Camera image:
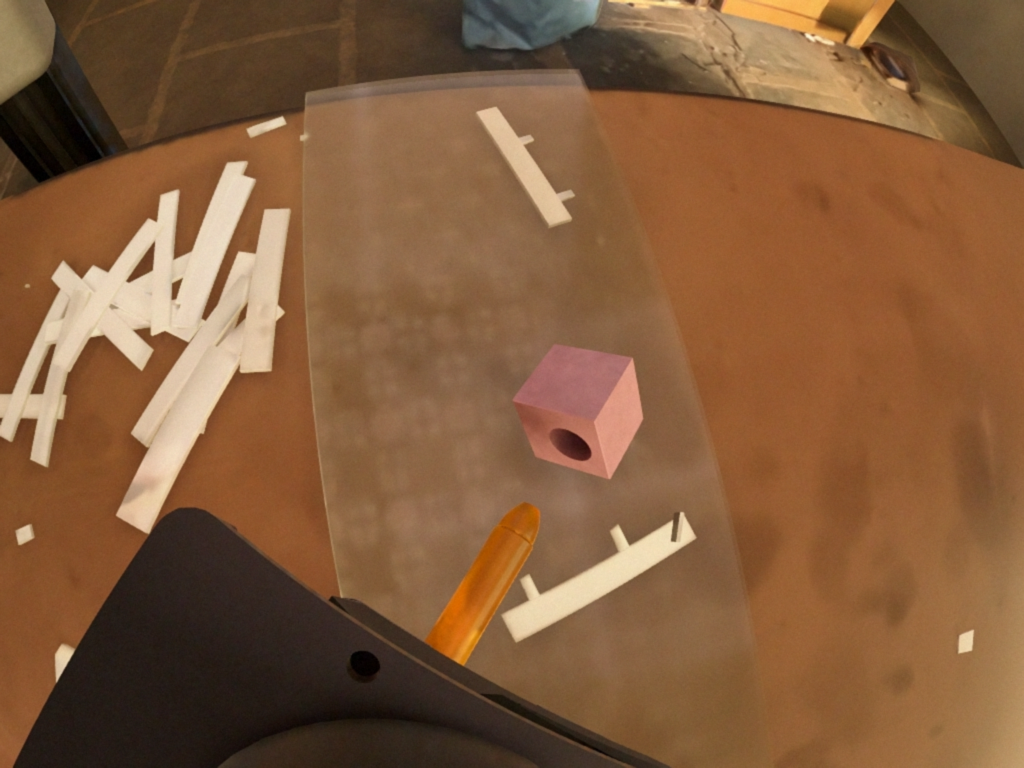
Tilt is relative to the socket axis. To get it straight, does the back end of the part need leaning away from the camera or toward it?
Toward the camera
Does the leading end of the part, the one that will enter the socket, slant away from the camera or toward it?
toward
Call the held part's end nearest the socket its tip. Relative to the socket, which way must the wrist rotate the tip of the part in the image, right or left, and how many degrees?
Right, 3 degrees
